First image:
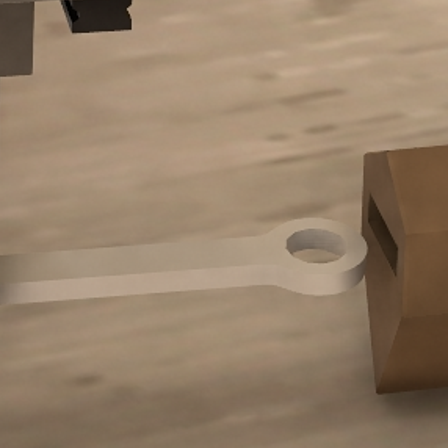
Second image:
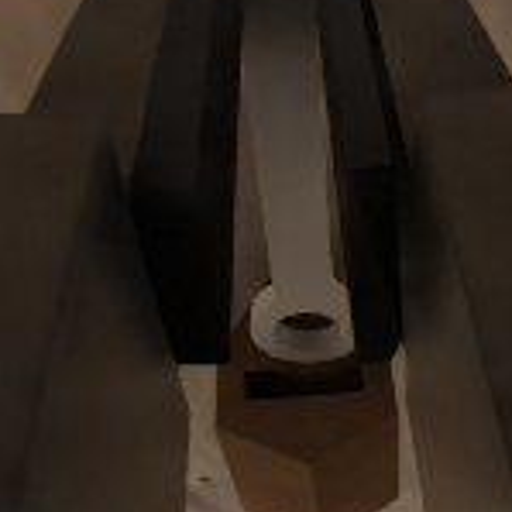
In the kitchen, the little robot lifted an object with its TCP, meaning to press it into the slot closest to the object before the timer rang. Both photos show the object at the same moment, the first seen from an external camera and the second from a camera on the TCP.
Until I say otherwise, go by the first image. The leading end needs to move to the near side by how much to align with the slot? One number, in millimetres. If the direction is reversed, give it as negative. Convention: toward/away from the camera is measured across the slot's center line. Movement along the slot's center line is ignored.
3.1
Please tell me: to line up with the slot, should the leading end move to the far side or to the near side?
near side
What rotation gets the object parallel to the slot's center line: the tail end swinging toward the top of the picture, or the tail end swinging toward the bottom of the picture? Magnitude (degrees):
1° down
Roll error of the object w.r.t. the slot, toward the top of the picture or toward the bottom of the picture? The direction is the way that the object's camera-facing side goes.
down
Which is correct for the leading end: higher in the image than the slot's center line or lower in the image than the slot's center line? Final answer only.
lower
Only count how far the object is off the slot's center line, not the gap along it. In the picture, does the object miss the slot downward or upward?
It misses downward in the picture.
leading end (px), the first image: (365, 252)
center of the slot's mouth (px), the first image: (382, 234)
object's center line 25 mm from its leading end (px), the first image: (197, 265)
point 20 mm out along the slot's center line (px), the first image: (248, 247)
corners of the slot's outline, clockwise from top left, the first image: (369, 191), (397, 247), (396, 277), (368, 221)
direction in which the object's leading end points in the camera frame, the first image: [0.98, -0.07, 0.21]
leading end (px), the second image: (310, 352)
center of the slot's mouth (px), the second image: (303, 381)
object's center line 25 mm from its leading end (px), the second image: (297, 235)
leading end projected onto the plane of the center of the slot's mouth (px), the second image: (312, 360)
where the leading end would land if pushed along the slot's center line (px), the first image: (379, 250)
